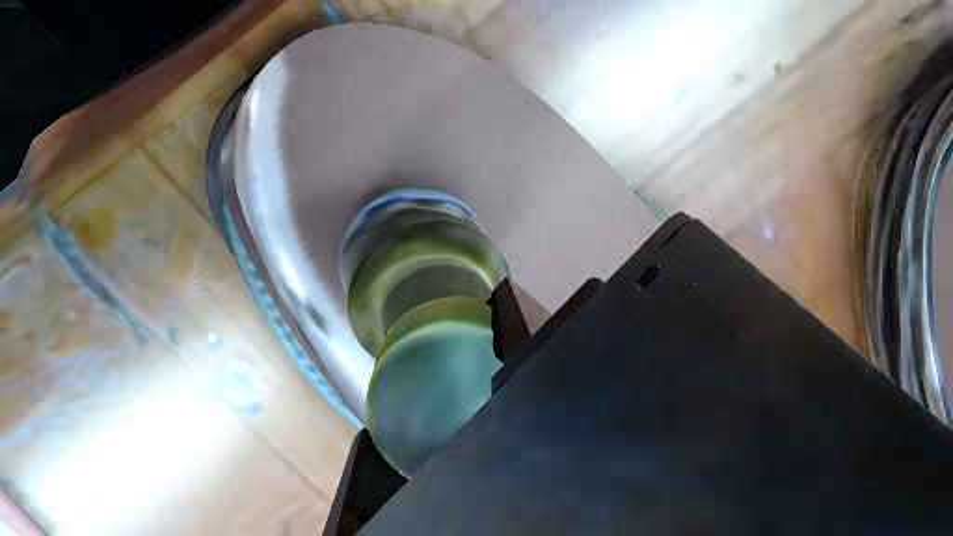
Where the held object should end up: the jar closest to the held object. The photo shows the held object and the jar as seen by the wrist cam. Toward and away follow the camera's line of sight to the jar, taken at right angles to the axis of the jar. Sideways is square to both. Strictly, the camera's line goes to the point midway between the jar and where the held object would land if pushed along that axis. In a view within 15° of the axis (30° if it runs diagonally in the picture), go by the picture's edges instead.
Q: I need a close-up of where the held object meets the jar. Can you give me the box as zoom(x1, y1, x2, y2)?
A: zoom(270, 226, 580, 536)
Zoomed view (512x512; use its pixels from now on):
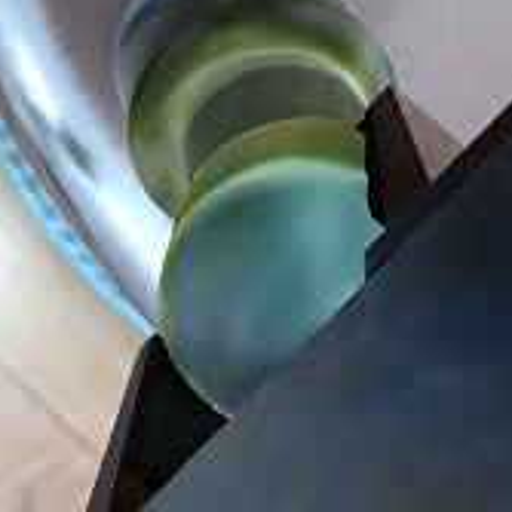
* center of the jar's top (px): (294, 186)
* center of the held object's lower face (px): (319, 251)
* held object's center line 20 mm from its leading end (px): (313, 308)
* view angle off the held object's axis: 25°
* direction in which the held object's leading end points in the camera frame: [0.02, -0.28, 0.96]
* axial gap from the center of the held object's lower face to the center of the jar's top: 22 mm
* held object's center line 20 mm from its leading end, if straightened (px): (346, 313)
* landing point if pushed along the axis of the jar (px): (294, 195)
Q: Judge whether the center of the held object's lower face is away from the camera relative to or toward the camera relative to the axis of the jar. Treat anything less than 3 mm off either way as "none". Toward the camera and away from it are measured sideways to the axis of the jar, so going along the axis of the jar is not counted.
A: none
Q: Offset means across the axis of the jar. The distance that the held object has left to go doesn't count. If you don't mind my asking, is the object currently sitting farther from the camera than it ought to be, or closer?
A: farther
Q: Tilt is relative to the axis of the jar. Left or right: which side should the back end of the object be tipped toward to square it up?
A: Right
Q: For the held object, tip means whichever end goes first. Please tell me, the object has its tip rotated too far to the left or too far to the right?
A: Too far to the right.
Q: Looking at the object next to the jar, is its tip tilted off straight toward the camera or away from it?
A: Its tip is tilted off away from the camera.
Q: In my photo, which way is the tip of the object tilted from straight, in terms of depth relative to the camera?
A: Away from the camera
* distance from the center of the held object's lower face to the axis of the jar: 2 mm
